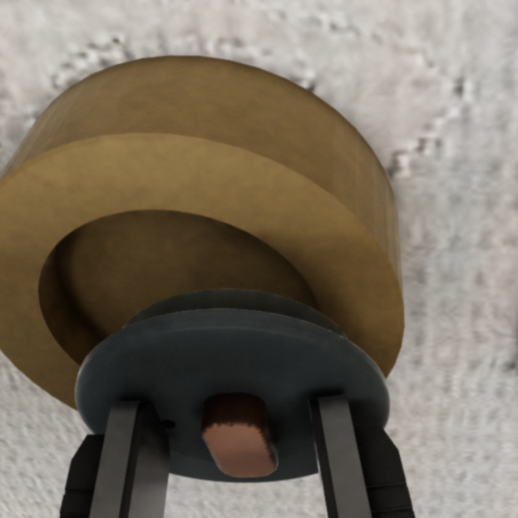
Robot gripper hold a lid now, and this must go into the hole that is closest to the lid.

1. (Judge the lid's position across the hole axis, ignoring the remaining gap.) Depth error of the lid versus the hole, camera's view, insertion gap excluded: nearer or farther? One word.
nearer
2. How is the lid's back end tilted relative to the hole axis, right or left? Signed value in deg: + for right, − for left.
6
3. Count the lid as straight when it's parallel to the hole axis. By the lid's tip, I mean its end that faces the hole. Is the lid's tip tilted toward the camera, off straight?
Yes.
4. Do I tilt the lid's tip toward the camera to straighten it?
No.
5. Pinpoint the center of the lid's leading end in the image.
(233, 361)
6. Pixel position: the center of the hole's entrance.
(177, 322)
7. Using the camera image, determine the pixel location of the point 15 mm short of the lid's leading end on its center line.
(230, 428)
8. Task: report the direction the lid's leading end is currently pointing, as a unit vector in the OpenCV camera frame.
[0.05, -0.73, 0.68]
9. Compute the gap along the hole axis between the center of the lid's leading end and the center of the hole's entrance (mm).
14.6 mm
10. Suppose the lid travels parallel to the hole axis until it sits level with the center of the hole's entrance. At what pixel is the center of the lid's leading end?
(242, 310)
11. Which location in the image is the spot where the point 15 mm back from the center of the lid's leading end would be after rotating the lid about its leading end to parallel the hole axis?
(222, 423)
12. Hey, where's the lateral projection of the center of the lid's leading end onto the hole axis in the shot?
(164, 372)
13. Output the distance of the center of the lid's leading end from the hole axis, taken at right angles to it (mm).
16.1 mm
